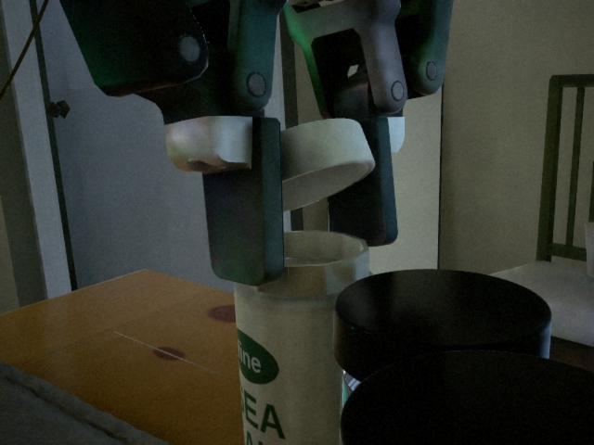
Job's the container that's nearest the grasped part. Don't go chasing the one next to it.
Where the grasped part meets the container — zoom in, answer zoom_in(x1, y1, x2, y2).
zoom_in(150, 60, 420, 330)
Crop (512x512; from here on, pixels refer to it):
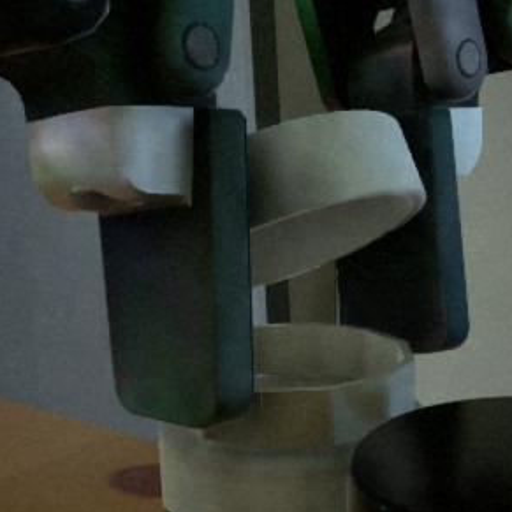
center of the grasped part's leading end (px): (290, 249)
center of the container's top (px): (291, 353)
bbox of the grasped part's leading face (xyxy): [151, 189, 427, 303]
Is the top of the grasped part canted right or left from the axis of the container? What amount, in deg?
left, 17.6°
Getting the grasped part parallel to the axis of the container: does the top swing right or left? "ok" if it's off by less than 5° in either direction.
right
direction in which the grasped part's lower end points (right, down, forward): [0.33, 0.93, -0.17]
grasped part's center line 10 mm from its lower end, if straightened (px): (288, 180)
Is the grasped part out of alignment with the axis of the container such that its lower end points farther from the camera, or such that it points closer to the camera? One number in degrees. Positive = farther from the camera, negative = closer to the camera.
-24.0
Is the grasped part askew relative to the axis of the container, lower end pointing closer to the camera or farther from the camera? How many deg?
closer, 24.0°
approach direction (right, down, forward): [0.03, 0.97, 0.24]
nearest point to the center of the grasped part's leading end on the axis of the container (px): (288, 249)
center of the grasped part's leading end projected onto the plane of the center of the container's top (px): (293, 353)
